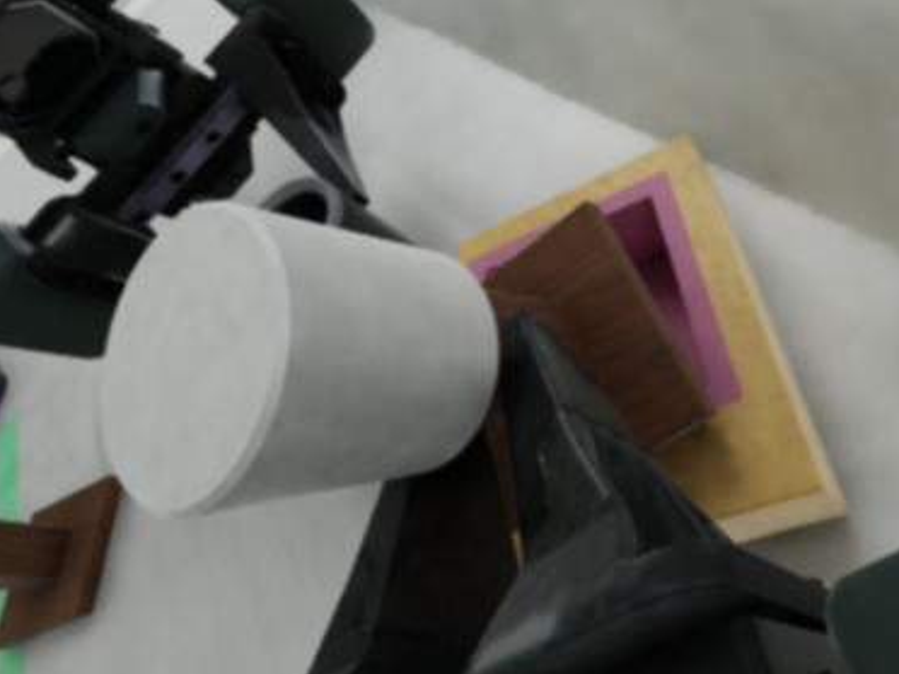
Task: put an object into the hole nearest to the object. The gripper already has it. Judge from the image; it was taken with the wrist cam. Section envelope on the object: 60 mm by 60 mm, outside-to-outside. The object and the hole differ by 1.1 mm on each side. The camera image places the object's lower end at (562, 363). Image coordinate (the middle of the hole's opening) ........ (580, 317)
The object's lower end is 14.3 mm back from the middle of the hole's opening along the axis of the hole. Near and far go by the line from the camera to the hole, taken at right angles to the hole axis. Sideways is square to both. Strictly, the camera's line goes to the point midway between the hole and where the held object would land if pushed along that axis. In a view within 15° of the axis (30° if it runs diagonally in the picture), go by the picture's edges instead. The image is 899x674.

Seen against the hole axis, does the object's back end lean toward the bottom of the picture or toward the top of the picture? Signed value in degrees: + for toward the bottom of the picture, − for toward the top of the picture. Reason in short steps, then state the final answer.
Leading end at (562, 363)
50 mm back along its center line: (429, 359)
If it were straight, that would be at (441, 284)
The difference has a component of 66.1 px toward the bottom of the picture
At about 5.27 px/mm, that's 66.1 / 5.27 = 12.5 mm
Its back end leans asin(12.5 / 50) = 14° that way, so its leading end points toward the top of the picture
=> 14
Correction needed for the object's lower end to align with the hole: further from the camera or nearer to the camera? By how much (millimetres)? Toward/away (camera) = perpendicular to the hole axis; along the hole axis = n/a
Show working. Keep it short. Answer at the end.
Leading end at (562, 363), hole at (580, 317)
Gap along the axis ≈ 14.3 mm
Pushed straight in, it lands at (587, 379)
Its miss has a component of 41.5 px nearer to the camera
Scale that way ≈ 2.93 px/mm
Offset = 41.5 / 2.93 = 14.2 mm
=> 14.2 mm further
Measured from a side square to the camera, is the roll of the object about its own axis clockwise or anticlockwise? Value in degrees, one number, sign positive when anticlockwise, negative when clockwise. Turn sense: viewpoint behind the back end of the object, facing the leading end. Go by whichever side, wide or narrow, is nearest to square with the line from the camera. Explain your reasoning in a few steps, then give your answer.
Across its leading end, its midline runs from (517, 268) to (616, 474)
Square to the camera, that would run from (566, 249) to (558, 486)
So it's rolled about 32° anticlockwise
=> 32
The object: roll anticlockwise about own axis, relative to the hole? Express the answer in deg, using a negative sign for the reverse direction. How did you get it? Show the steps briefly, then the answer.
Across its leading end, its midline runs from (517, 268) to (616, 474)
Matched to the hole, that would run from (531, 259) to (598, 482)
So it's rolled about 10° anticlockwise
=> 10
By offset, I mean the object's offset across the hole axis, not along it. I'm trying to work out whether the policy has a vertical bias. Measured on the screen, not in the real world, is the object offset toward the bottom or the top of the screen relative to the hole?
Bottom
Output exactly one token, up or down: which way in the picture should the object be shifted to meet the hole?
up
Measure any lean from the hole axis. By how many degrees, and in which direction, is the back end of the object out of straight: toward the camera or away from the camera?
9°, toward the camera
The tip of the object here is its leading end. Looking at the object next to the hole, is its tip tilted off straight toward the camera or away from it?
Its tip is tilted off away from the camera.
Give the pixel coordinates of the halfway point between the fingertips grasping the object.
(490, 354)
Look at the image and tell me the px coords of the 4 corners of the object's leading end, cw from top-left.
(443, 325), (599, 205), (720, 412), (524, 529)
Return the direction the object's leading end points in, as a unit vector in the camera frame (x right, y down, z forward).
[0.49, 0.20, 0.85]
